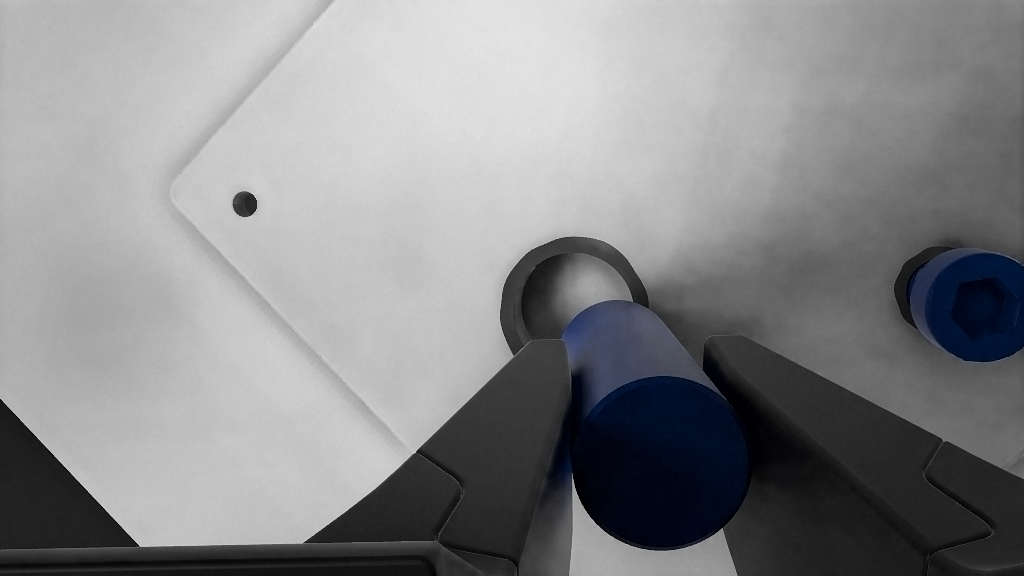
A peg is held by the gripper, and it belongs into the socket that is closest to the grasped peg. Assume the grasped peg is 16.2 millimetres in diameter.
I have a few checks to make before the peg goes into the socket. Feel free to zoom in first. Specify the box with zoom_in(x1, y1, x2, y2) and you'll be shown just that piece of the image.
zoom_in(470, 170, 790, 490)
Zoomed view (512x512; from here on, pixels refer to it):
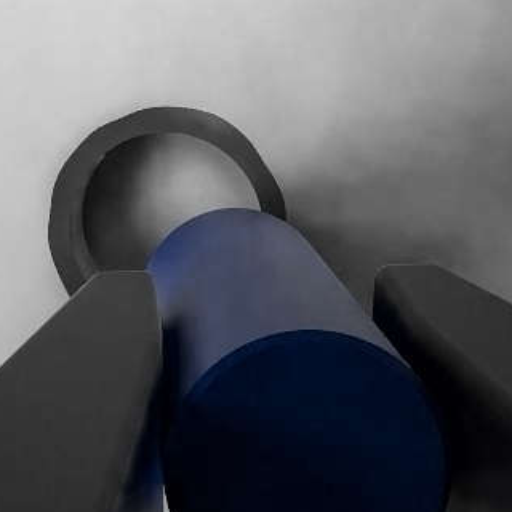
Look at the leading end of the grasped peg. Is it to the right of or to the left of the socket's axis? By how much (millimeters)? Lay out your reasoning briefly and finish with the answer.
Leading end at (233, 299), socket at (165, 228)
Gap along the axis ≈ 2.8 mm
Pushed straight in, it lands at (235, 294)
Its miss has a component of 70.9 px to the right
Scale that way ≈ 11.36 px/mm
Offset = 70.9 / 11.36 = 6.2 mm
So: right, 6.2 mm
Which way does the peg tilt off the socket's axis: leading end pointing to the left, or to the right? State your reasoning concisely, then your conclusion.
Leading end at (233, 299)
30 mm back along its center line: (271, 387)
If it were straight, that would be at (209, 378)
The difference has a component of 61.7 px to the right
At about 14.86 px/mm, that's 61.7 / 14.86 = 4.2 mm
Its rear end leans asin(4.2 / 30) = 8° that way, so its leading end points to the left
So: left
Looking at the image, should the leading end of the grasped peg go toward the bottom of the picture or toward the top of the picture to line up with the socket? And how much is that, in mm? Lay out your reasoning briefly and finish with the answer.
Leading end at (233, 299), socket at (165, 228)
Gap along the axis ≈ 2.8 mm
Pushed straight in, it lands at (235, 294)
Its miss has a component of 63.4 px toward the bottom of the picture
Scale that way ≈ 11.22 px/mm
Offset = 63.4 / 11.22 = 5.7 mm
So: up, 5.7 mm
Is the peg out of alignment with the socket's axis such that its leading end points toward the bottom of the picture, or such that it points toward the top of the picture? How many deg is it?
up, 1°
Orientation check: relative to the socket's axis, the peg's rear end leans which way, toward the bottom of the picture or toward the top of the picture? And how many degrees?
down, 1°
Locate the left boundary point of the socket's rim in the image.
(68, 226)
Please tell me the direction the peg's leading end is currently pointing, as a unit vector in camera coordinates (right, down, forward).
[0.02, -0.13, 0.99]
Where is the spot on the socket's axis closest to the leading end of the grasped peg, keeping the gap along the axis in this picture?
(162, 233)
